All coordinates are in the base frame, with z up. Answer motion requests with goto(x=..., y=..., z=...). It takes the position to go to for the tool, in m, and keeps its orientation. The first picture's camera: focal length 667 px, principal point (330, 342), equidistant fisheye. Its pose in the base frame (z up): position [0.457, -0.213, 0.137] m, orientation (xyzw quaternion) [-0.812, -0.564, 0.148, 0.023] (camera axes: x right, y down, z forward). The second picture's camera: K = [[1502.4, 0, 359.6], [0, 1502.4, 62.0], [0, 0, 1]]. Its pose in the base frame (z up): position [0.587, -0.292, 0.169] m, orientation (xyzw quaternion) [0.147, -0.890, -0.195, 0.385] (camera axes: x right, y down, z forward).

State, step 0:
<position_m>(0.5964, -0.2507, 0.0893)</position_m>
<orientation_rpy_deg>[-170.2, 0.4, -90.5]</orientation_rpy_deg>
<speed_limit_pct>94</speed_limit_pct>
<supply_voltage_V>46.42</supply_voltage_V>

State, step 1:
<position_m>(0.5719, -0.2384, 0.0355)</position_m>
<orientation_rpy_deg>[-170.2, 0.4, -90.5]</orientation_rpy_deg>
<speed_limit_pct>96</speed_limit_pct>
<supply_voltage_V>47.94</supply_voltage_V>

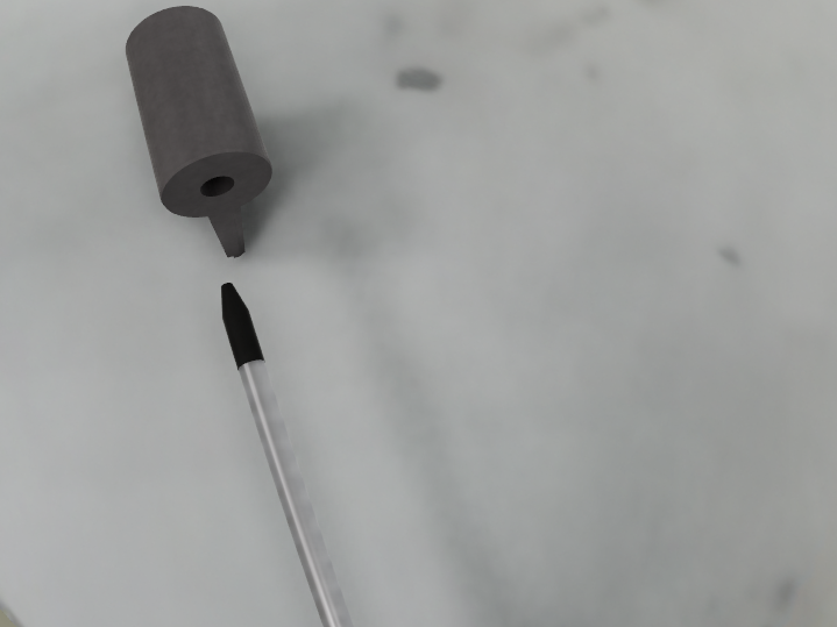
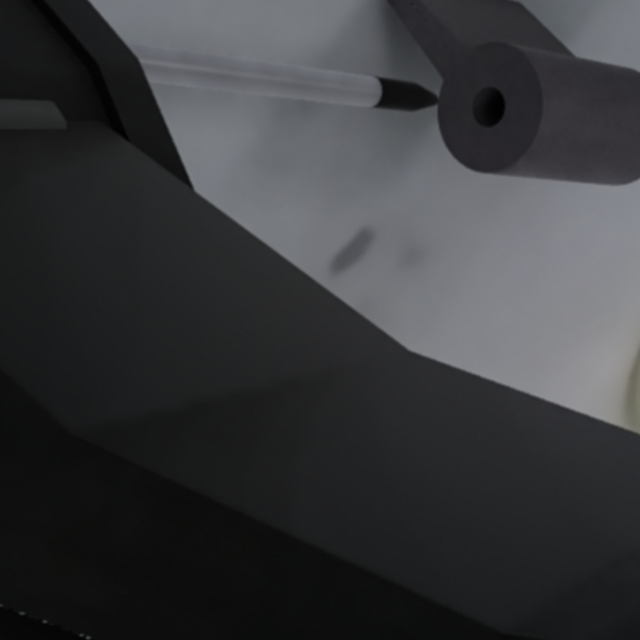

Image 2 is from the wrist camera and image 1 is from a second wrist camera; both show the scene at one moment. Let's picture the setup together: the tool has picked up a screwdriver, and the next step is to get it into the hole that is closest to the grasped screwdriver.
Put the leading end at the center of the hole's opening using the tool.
goto(x=0.5505, y=-0.2363, z=0.0298)

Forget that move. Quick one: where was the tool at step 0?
(0.5964, -0.2507, 0.0893)

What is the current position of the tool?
(0.5719, -0.2384, 0.0355)

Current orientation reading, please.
[-170.2, 0.4, -90.5]

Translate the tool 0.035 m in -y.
goto(x=0.5719, y=-0.2734, z=0.0355)
